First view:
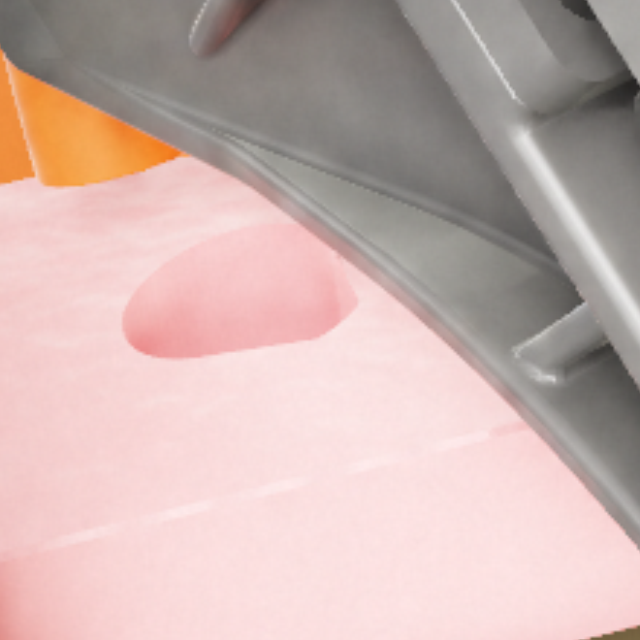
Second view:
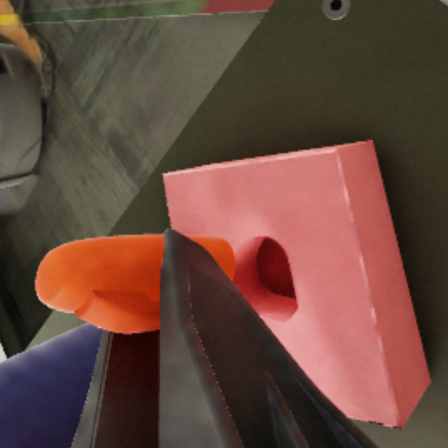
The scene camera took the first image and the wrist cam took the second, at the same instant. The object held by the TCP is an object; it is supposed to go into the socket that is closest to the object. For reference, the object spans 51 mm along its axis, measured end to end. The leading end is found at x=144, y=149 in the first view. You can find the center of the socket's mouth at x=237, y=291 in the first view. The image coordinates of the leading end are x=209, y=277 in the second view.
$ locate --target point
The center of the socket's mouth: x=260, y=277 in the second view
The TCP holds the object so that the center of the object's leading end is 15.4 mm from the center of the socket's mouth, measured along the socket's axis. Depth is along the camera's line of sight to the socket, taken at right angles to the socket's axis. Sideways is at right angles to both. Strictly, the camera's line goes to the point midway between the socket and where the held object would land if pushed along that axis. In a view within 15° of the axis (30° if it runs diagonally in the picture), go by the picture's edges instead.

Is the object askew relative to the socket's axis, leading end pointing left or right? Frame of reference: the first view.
Right
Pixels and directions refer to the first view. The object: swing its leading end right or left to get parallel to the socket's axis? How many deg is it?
3° left
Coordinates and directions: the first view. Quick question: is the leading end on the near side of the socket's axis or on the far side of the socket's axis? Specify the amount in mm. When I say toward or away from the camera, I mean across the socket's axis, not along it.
3.6 mm to the far side
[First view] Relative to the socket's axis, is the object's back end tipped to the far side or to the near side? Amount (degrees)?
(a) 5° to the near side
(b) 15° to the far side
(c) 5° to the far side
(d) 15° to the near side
b
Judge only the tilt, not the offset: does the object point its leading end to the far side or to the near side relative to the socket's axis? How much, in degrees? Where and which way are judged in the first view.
15° to the near side
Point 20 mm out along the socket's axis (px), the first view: x=206, y=112
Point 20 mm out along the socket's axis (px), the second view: x=219, y=300
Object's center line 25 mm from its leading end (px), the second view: x=141, y=278
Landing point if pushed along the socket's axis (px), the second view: x=240, y=262
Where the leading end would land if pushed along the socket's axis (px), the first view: x=169, y=284
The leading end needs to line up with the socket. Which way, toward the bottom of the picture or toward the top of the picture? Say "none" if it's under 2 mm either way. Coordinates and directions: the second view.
Down
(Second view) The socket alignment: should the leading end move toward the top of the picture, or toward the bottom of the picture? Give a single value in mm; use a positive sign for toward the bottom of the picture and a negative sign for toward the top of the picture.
6.2
